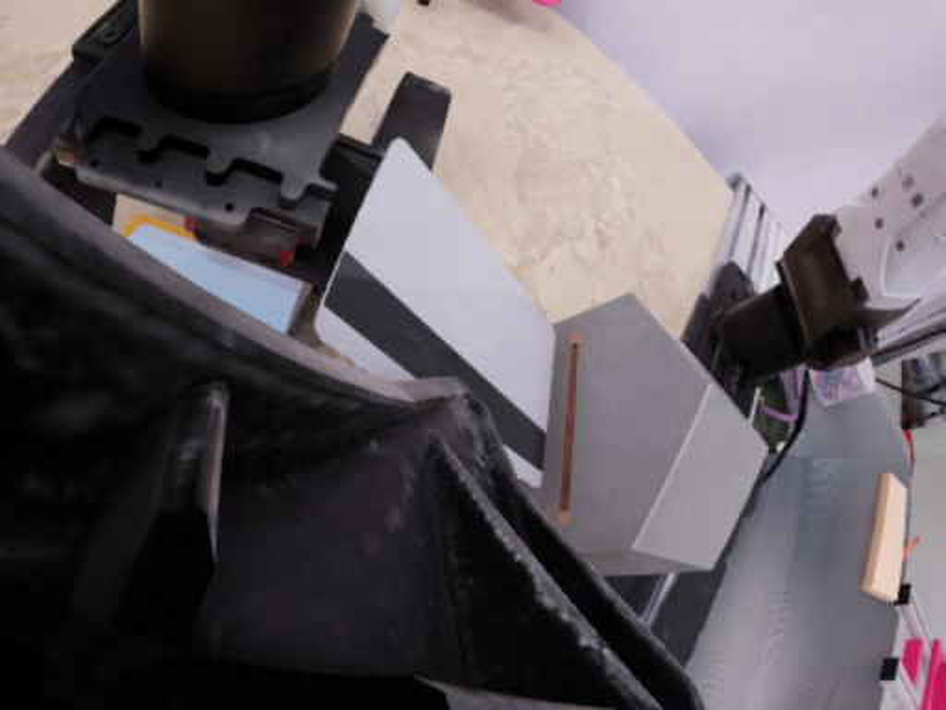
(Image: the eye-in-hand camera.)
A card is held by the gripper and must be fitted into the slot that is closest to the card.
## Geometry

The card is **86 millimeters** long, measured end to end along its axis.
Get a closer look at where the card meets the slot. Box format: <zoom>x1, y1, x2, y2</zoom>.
<zoom>200, 80, 680, 560</zoom>
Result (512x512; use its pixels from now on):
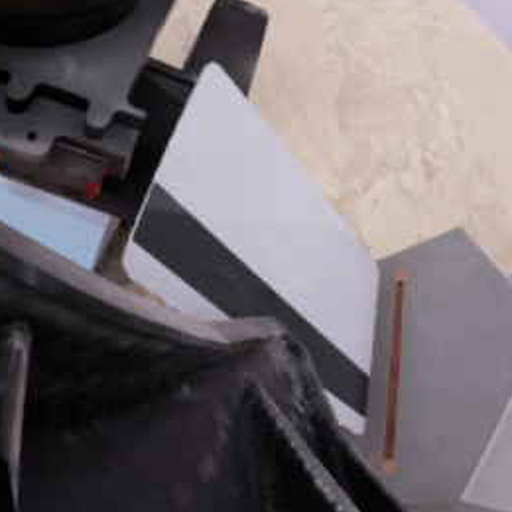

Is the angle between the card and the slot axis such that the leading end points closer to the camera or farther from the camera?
farther

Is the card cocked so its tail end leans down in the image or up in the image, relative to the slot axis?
up

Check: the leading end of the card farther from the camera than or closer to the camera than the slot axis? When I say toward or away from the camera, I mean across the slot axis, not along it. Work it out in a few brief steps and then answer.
Leading end at (371, 347), slot at (394, 364)
Gap along the axis ≈ 7.1 mm
Pushed straight in, it lands at (386, 355)
Its miss has a component of 11.6 px farther from the camera
Scale that way ≈ 2.44 px/mm
Offset = 11.6 / 2.44 = 4.8 mm
Final answer: farther
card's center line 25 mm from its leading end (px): (331, 305)
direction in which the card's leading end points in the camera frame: [0.52, 0.49, 0.69]
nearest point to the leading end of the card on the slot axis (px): (379, 355)
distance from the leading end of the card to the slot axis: 4.8 mm
